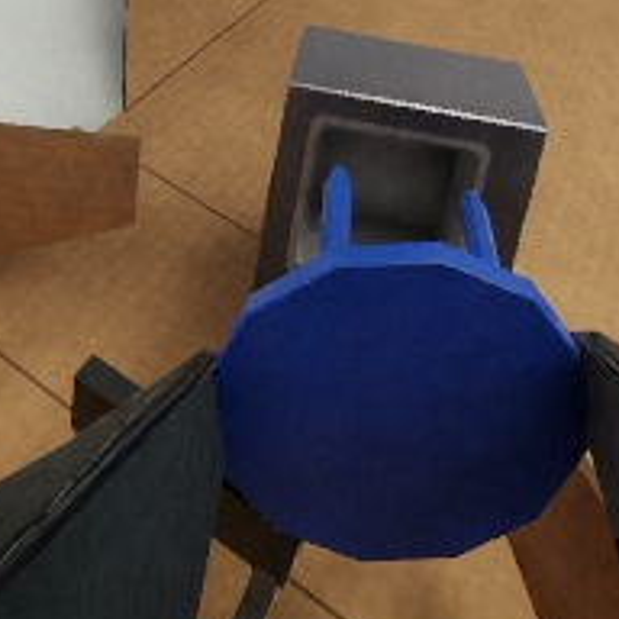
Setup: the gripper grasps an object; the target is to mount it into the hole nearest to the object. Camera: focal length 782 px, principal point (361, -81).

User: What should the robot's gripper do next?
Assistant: Tilt the object's back end 3.7° toward the viewer, pivoting on its leading end. Shift the object 4.8 mm away from the viewer. Then guide it straight in.
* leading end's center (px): (390, 238)
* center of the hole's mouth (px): (385, 210)
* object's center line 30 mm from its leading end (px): (396, 373)
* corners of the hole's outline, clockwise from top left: (319, 122), (482, 152), (448, 293), (293, 265)
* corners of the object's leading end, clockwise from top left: (332, 163), (478, 188), (445, 308), (306, 285)
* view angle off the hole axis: 32.7°
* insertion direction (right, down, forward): [0.03, -0.21, 0.98]
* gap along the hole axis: 16.4 mm
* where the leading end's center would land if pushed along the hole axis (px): (390, 188)
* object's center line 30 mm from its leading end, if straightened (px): (391, 363)
